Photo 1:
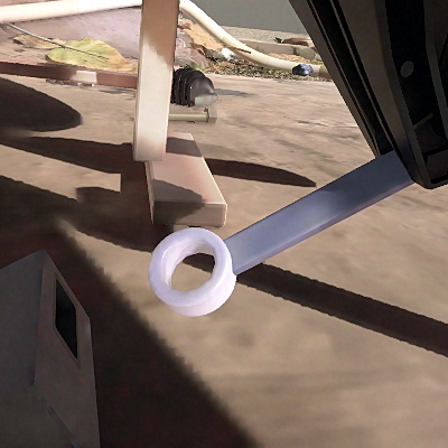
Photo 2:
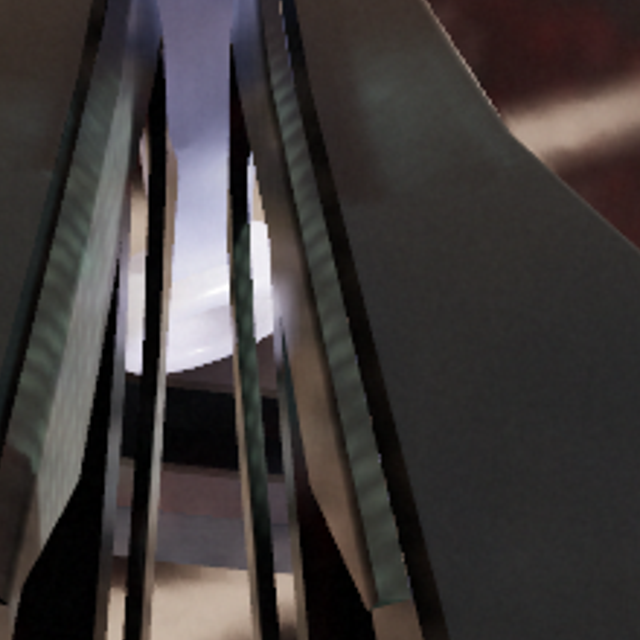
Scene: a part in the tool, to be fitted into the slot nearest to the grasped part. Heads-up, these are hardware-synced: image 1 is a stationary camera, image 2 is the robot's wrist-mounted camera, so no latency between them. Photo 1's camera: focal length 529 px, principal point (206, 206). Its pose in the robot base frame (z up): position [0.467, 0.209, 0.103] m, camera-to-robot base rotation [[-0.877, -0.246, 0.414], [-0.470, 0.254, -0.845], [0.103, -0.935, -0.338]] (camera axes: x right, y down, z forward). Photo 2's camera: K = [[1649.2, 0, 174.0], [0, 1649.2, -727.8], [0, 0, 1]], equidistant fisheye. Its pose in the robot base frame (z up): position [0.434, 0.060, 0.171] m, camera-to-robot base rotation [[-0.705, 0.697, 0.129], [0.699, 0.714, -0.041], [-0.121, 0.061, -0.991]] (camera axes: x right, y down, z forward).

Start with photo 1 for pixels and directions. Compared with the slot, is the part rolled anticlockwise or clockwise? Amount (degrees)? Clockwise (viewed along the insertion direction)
29° anticlockwise
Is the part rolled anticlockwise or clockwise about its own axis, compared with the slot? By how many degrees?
29° anticlockwise
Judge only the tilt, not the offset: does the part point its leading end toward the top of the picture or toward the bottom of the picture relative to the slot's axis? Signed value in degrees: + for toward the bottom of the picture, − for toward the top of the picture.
+1
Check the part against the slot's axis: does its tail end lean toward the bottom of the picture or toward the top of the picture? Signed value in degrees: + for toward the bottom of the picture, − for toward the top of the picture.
-1
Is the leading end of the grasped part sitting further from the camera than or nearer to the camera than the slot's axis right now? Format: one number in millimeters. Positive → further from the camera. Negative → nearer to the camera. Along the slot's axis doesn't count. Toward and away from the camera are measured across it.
+2.7
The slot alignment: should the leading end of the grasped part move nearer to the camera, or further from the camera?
Nearer
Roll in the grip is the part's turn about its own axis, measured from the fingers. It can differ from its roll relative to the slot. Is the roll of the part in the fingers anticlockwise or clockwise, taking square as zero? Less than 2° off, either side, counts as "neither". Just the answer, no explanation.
Anticlockwise
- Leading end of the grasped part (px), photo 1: (154, 292)
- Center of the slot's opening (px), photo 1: (66, 316)
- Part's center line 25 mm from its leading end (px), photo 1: (260, 235)
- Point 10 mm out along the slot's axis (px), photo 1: (111, 293)
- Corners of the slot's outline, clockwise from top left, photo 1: (56, 277), (75, 307), (77, 360), (55, 327)
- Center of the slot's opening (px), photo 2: (203, 428)
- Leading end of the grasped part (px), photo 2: (202, 331)
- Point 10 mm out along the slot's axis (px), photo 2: (202, 399)
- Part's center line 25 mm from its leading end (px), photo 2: (197, 230)
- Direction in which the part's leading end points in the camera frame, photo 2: [0.03, 0.83, 0.55]
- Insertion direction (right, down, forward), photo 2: [0.02, 0.84, 0.54]
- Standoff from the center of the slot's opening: 17.6 mm
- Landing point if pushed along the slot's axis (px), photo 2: (203, 388)
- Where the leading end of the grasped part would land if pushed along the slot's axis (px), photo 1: (77, 331)
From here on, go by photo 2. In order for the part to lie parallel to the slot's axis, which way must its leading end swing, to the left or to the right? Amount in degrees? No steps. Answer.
1° left
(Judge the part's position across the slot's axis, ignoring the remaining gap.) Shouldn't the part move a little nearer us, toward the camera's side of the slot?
Yes
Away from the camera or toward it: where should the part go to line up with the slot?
Toward it
